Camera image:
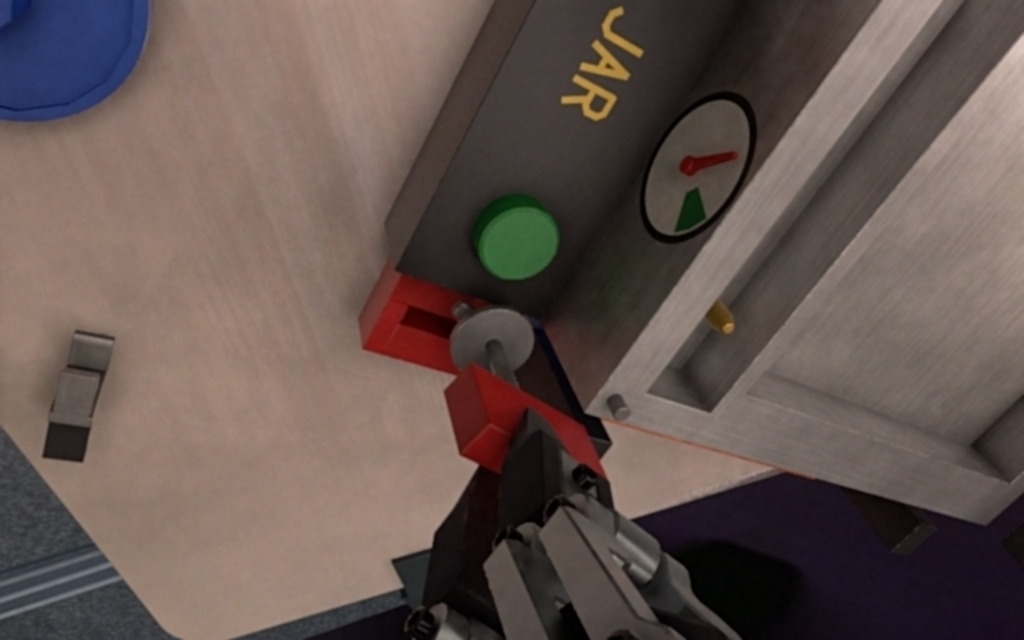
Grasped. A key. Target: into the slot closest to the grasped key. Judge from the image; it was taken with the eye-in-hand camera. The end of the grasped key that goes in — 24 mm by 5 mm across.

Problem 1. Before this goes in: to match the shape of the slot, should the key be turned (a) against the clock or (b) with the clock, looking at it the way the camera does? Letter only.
a

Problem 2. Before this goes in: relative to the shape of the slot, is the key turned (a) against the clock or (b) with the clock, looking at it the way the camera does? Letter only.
b

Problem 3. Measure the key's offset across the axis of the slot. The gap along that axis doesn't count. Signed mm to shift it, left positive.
14.0 mm

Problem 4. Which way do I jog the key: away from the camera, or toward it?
away

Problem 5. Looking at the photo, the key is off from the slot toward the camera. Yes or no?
Yes
